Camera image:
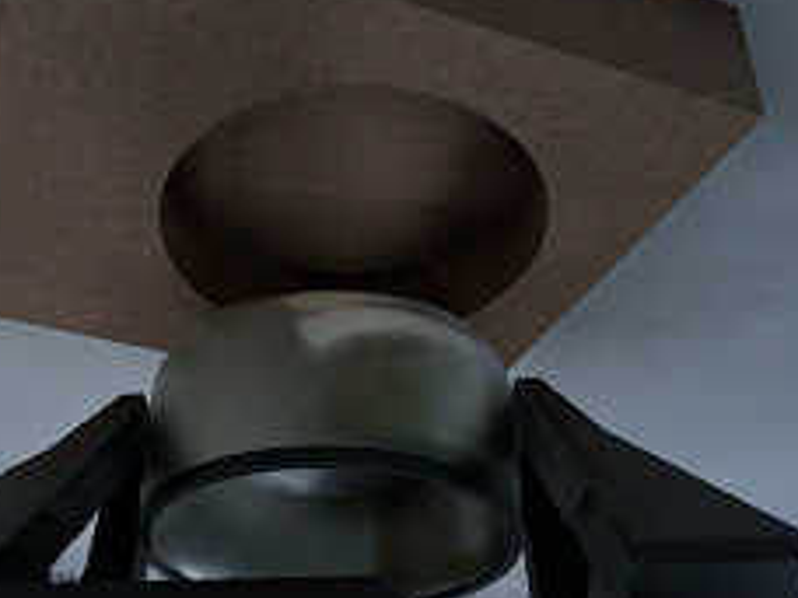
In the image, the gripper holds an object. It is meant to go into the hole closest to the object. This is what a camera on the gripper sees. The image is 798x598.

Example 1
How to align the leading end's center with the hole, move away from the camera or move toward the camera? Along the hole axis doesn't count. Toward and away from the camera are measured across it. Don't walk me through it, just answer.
toward

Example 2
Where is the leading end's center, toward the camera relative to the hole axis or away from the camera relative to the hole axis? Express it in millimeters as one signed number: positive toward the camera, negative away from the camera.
-26

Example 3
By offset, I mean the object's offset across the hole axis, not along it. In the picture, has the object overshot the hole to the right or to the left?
It has overshot to the left.

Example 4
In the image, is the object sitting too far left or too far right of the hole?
Left
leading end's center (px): (330, 377)
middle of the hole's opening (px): (351, 234)
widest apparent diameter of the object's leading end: 318 px
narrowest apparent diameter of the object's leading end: 175 px
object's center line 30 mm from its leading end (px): (328, 511)
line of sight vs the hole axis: 50°
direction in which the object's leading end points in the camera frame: [0.04, -0.88, 0.48]
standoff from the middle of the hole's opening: 15 mm
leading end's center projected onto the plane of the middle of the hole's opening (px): (331, 316)
